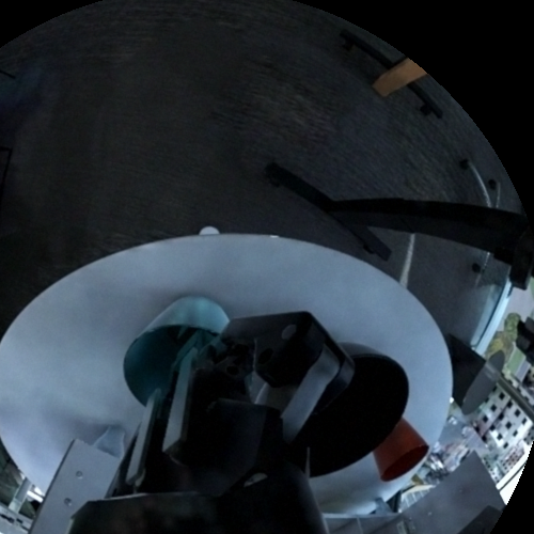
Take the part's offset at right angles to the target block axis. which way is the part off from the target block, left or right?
right
